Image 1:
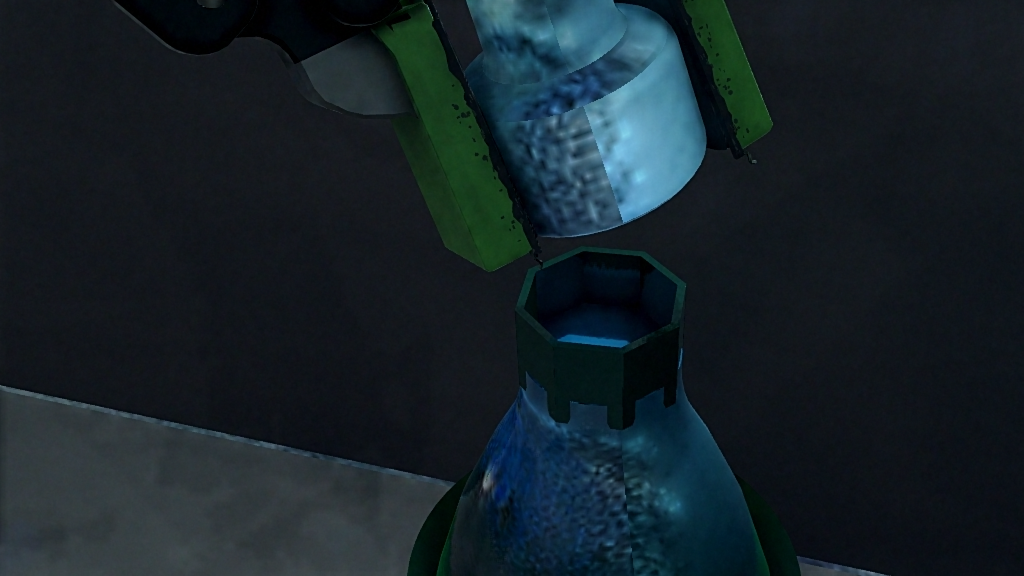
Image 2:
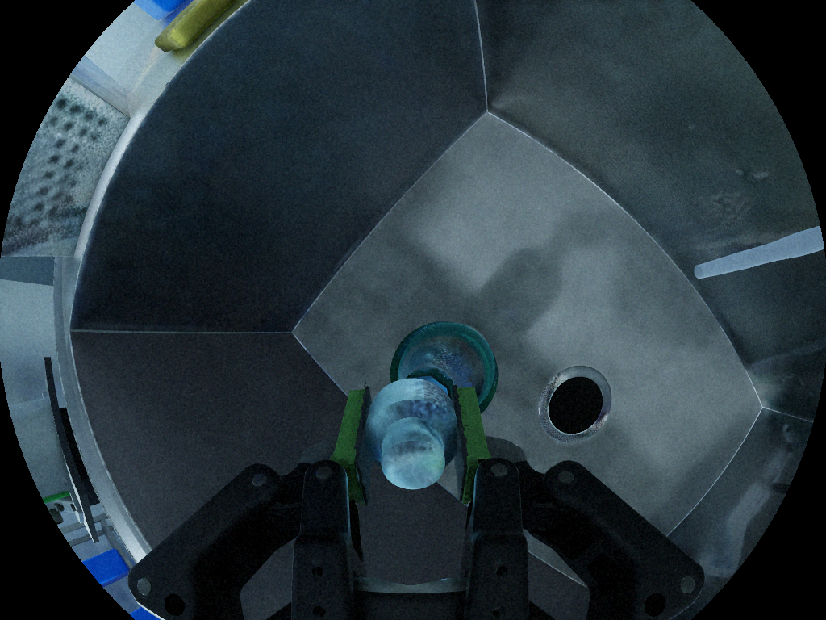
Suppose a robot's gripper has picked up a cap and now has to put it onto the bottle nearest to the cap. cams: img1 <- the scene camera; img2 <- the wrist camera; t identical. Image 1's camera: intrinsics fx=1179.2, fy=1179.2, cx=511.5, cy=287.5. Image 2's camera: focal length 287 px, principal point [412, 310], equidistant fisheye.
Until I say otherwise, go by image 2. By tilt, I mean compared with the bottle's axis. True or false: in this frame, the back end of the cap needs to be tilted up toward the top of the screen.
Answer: True

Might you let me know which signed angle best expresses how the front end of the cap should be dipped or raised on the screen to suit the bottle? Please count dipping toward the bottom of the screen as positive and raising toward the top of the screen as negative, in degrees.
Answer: +8°

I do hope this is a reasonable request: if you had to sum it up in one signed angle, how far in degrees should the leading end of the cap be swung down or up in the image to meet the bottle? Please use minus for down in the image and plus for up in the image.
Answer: -8°

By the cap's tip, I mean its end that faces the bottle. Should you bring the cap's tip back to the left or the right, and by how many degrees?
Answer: The right, 14°

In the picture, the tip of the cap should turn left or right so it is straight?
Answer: right

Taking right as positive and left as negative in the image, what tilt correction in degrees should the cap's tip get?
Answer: 14°
